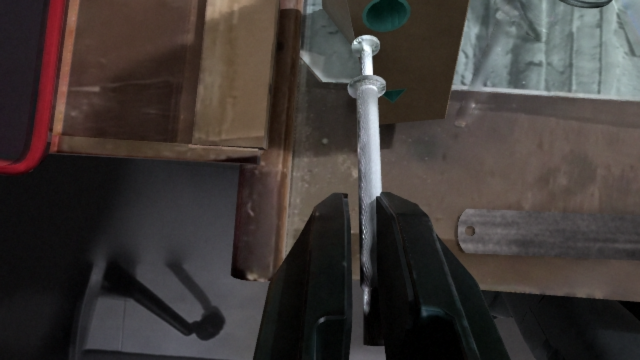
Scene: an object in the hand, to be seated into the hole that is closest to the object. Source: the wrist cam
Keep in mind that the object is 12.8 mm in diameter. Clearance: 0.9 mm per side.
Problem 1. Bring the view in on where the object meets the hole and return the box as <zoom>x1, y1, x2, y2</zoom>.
<zoom>270, 0, 470, 200</zoom>
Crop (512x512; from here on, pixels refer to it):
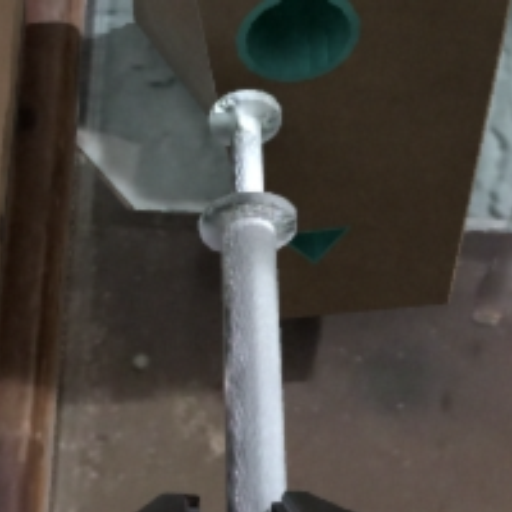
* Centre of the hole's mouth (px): [297, 38]
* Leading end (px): [244, 115]
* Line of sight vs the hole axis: 47°
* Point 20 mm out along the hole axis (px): [303, 155]
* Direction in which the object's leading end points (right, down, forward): [0.02, -0.95, 0.33]
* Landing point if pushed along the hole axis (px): [243, 42]
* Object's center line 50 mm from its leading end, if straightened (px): [253, 452]
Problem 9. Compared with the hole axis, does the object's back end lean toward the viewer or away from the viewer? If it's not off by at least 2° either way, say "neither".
neither
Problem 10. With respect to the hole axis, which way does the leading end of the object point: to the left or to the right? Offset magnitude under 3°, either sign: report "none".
none
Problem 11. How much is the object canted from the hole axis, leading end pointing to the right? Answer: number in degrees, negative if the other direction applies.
0
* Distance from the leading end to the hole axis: 7.8 mm
